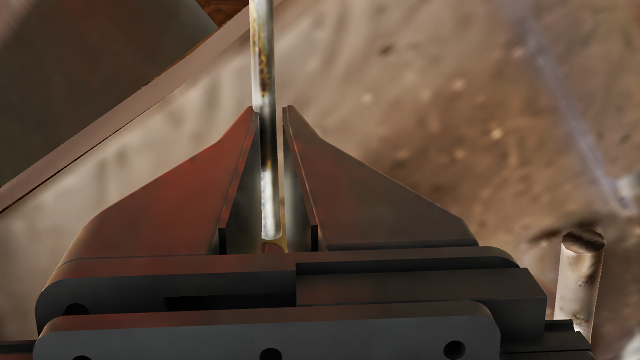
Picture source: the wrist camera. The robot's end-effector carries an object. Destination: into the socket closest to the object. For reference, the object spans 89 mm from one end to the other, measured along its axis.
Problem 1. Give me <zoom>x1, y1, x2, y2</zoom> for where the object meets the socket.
<zoom>190, 110, 340, 260</zoom>
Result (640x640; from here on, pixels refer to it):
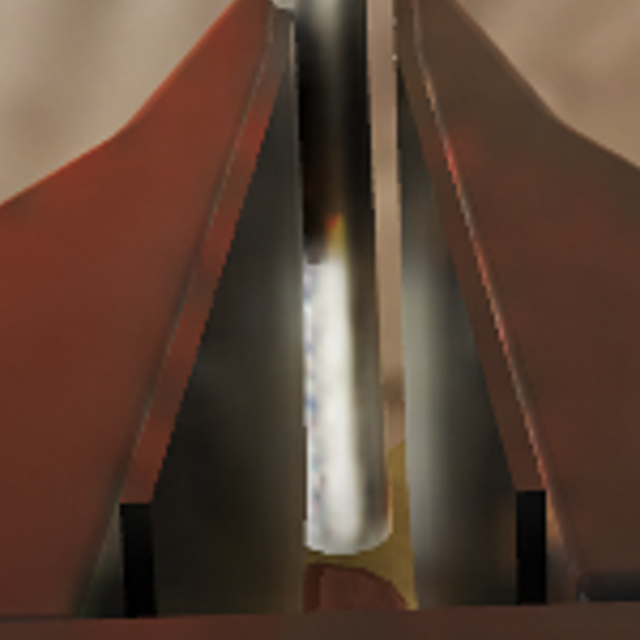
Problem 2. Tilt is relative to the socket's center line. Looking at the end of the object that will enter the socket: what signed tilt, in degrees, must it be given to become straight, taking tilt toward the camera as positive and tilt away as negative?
-2°
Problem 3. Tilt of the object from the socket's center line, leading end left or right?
right
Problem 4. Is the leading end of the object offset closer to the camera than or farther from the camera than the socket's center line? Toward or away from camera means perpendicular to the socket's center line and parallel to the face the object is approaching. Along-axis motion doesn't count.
farther
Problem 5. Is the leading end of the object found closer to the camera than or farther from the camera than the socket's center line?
farther
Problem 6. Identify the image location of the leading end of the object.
(342, 527)
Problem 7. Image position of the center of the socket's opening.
(339, 602)
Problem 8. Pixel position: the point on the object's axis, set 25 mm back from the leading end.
(327, 136)
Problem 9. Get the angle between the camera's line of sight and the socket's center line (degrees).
53°
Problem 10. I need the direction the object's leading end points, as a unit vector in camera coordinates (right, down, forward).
[0.00, 0.87, 0.49]
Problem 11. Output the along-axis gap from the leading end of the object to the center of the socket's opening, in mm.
1 mm
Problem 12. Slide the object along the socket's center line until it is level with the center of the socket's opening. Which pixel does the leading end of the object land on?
(339, 547)
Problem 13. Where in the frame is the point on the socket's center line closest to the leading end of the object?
(342, 581)
